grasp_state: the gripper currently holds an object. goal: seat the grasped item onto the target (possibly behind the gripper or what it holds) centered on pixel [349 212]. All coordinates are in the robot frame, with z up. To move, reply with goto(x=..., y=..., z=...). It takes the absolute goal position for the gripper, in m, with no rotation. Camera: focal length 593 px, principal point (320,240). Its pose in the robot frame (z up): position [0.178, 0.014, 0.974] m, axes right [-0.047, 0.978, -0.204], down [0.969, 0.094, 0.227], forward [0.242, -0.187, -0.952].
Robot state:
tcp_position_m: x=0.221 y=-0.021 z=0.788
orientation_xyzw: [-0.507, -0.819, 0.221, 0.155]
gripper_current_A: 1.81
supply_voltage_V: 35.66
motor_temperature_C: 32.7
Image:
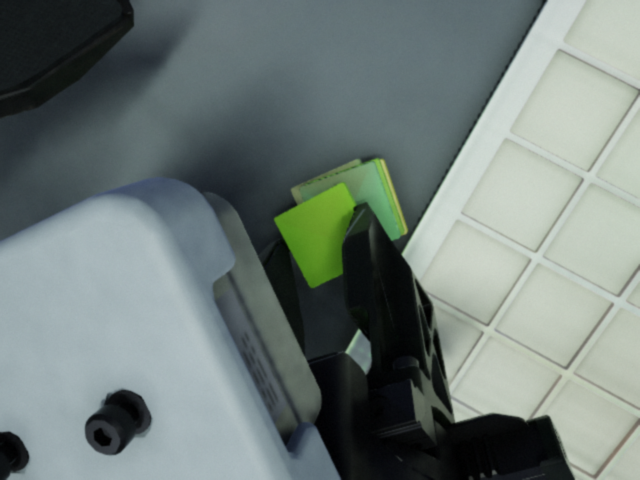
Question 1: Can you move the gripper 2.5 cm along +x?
goto(x=0.246, y=-0.021, z=0.788)
